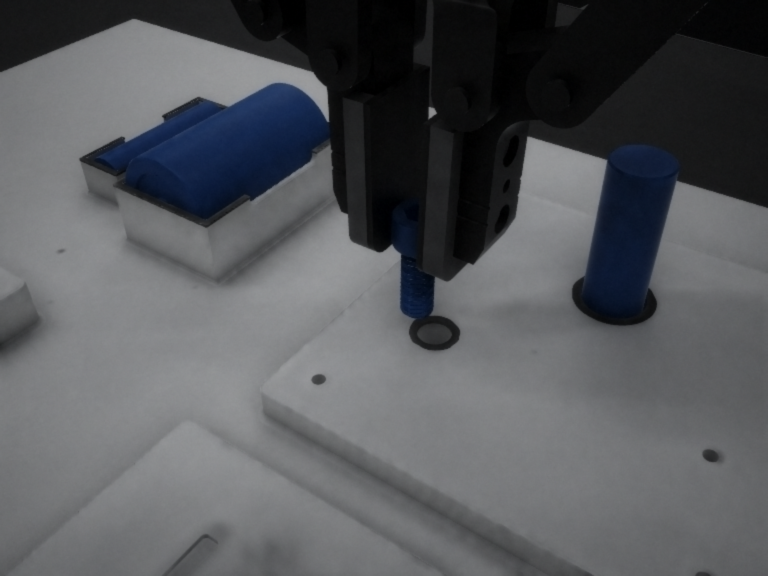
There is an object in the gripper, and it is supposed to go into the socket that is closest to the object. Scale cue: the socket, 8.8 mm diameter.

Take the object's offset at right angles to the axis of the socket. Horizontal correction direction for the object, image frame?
right
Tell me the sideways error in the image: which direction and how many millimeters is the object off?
Left, 4.5 mm
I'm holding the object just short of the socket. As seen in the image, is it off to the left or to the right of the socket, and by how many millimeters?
To the left, 4.5 mm
